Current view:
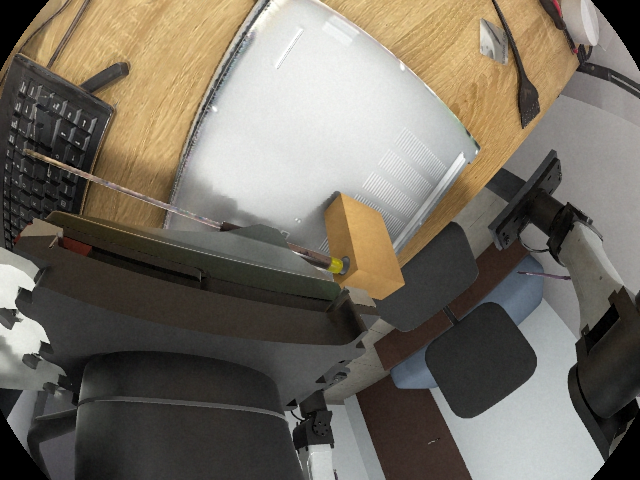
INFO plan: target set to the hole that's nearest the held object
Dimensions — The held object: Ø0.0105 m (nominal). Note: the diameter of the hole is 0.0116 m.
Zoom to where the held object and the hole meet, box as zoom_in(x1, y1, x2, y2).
zoom_in(280, 230, 380, 330)
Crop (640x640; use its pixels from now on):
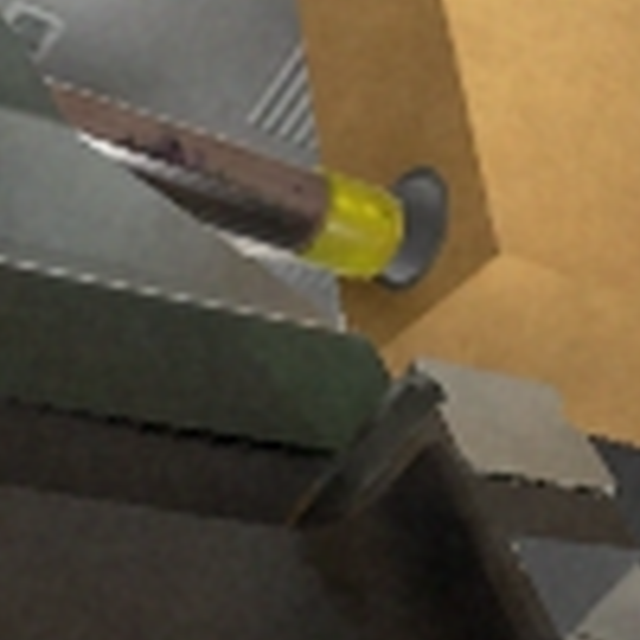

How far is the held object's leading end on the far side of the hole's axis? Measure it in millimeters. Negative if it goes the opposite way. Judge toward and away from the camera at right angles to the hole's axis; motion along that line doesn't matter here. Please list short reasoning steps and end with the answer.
Leading end at [382, 237], hole at [408, 229]
Gap along the axis ≈ 0.9 mm
Pushed straight in, it lands at [388, 239]
Its miss has a component of 16.1 px farther from the camera
Scale that way ≈ 5.06 px/mm
Offset = 16.1 / 5.06 = 3.2 mm
Final answer: 3.2

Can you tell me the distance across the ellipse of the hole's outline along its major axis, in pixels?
106

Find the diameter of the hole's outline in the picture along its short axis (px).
59

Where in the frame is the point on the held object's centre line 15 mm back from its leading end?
[272, 201]

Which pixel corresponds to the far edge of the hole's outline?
[380, 220]

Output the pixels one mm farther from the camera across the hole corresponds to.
5.1

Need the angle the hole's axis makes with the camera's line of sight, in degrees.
56

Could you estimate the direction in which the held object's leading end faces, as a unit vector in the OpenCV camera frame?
[0.82, 0.31, 0.47]

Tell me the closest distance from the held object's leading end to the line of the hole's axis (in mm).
3.6
